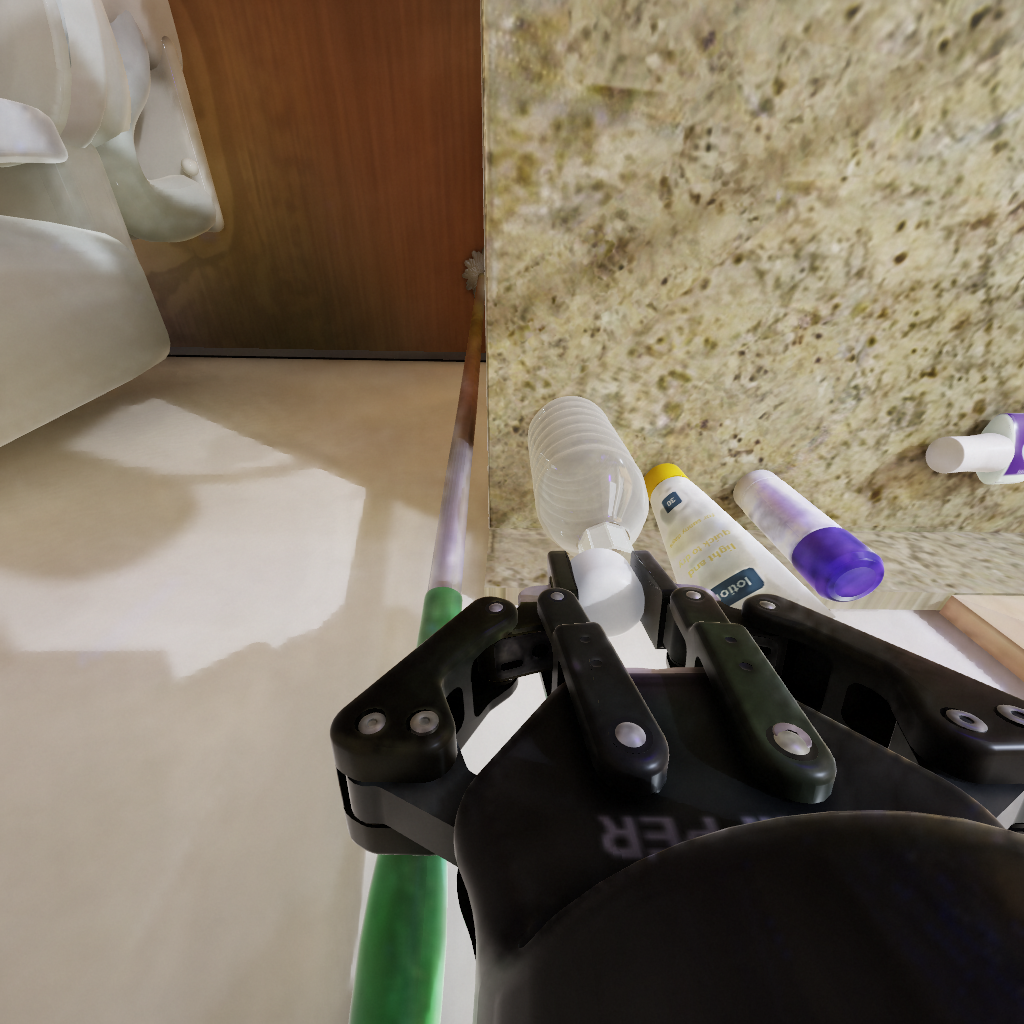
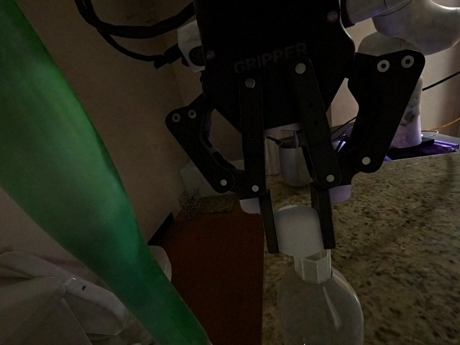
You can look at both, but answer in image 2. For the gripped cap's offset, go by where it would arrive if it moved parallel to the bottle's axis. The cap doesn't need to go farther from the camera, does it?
Yes, it does.
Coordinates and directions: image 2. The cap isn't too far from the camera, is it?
No, it isn't.
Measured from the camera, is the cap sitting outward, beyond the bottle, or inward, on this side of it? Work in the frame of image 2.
Inward
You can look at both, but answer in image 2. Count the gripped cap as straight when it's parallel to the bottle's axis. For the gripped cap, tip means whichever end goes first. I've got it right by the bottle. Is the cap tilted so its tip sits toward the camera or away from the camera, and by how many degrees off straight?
Tip toward the camera, 15°
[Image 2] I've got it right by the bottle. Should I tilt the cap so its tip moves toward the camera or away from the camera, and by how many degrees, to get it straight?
Tip away from the camera, 15°
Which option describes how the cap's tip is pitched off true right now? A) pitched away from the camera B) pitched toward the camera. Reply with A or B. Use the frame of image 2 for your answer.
B
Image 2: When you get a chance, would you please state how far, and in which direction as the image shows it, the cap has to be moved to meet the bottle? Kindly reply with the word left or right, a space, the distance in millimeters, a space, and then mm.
right 6.8 mm
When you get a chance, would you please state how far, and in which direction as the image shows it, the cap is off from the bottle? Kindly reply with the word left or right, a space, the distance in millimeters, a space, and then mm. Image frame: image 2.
left 6.8 mm
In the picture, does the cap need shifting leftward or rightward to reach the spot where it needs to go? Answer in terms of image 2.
It needs shifting rightward.
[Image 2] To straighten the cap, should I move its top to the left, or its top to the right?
Top to the right
